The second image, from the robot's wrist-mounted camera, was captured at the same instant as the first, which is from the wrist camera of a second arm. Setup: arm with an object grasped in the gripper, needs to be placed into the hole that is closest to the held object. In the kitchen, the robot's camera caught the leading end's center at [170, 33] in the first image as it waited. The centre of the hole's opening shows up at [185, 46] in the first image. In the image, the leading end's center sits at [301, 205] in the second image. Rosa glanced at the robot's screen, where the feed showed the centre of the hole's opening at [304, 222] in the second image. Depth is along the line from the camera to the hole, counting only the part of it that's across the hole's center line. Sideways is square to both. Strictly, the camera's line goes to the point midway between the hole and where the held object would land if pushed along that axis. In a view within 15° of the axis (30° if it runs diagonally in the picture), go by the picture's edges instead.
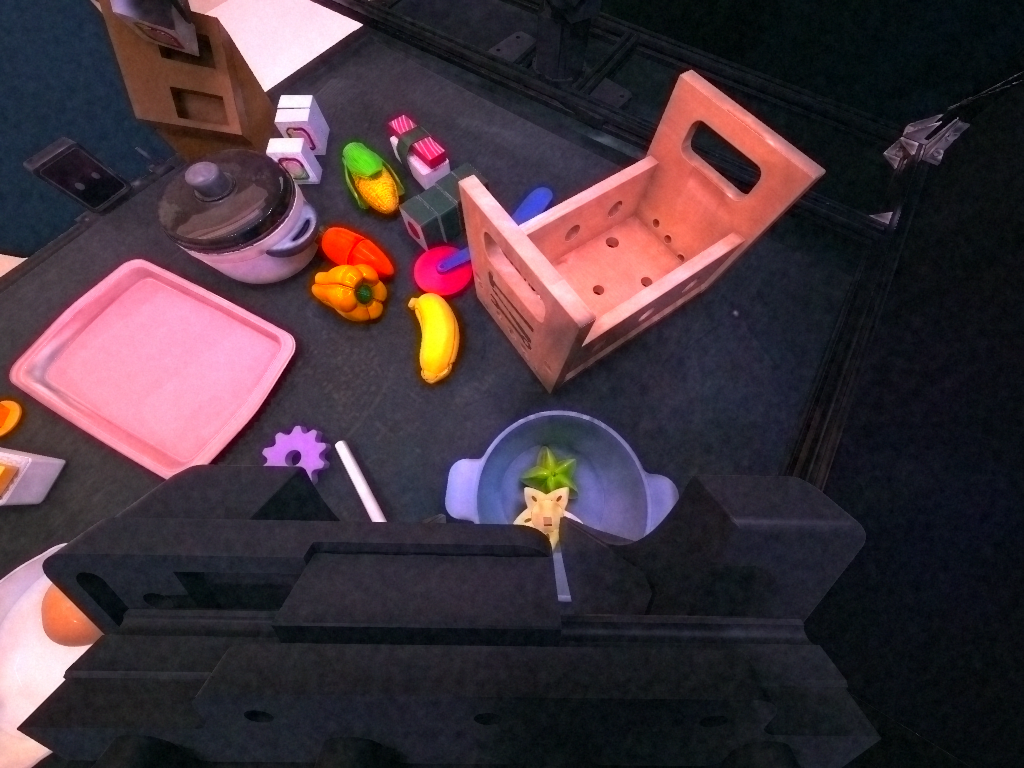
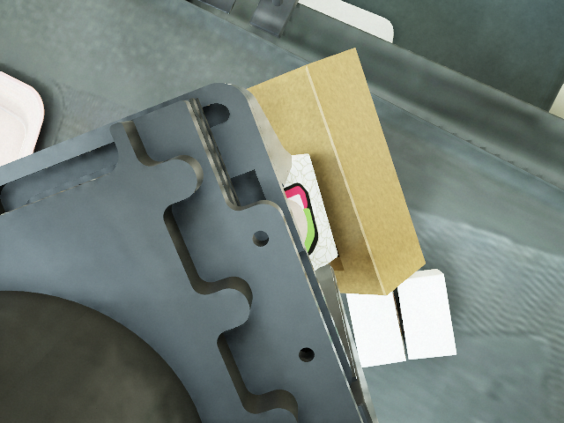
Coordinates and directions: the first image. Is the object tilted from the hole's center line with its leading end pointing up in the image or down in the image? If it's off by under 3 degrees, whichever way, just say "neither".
neither
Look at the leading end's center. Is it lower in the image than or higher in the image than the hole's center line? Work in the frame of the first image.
higher
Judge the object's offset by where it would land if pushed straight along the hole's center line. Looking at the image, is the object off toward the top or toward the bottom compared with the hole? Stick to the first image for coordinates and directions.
It's off toward the top of the image.
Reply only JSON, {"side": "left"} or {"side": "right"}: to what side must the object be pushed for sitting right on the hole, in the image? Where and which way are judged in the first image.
{"side": "right"}
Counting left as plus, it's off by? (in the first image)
7 mm
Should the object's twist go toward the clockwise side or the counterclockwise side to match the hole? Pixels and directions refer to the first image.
counterclockwise
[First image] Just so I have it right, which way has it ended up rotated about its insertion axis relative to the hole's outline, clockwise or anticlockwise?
Clockwise
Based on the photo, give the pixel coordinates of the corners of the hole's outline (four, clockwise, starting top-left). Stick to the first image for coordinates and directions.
[151, 21], [208, 35], [216, 69], [161, 57]
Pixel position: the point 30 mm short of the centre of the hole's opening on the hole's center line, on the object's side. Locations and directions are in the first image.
[164, 25]
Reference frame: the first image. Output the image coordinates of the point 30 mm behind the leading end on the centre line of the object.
[147, 9]
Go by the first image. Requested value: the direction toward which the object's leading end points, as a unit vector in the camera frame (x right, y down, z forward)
[-0.35, -0.35, 0.87]
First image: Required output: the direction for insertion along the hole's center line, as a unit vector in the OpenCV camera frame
[-0.35, -0.37, 0.86]
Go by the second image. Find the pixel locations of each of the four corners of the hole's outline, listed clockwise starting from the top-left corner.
[265, 175], [308, 167], [345, 271], [300, 270]
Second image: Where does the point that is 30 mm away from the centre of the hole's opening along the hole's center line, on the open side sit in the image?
[242, 259]
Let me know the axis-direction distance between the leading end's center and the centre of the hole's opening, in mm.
3 mm
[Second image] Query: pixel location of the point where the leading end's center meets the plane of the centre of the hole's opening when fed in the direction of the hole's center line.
[308, 202]
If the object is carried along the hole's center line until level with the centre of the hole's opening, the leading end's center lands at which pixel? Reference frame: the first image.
[172, 35]
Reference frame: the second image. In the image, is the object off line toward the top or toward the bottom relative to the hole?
Toward the top
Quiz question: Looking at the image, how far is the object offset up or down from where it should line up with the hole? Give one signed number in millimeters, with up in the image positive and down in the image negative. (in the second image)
+5 mm
